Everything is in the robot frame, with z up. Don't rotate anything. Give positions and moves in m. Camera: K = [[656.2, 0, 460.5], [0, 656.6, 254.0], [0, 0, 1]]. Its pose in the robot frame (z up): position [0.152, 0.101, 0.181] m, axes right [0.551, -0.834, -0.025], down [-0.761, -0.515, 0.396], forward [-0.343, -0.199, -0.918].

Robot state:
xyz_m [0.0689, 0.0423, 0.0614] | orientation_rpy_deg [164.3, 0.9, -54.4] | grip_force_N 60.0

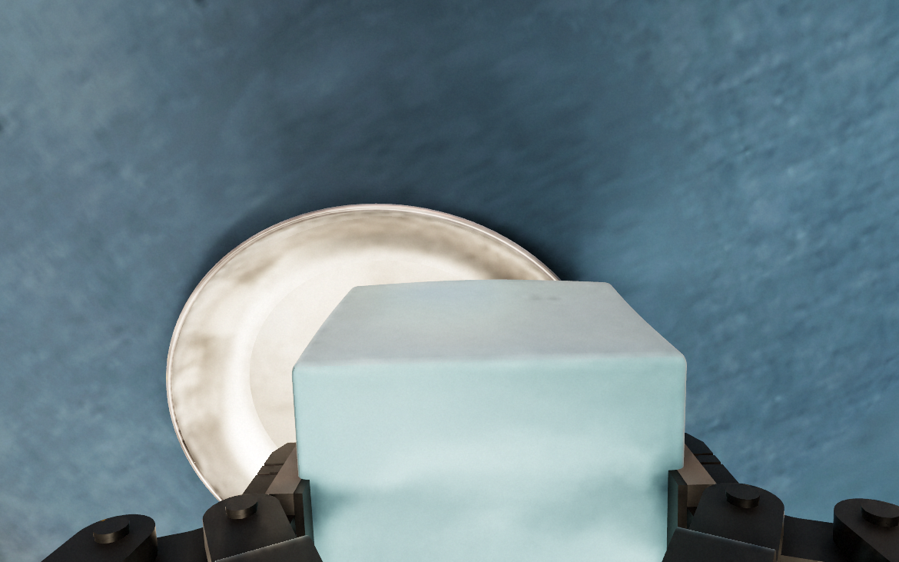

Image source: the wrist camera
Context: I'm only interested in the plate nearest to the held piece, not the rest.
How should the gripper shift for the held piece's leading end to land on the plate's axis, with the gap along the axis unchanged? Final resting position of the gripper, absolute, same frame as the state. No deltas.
[0.0399, 0.0589, 0.0614]
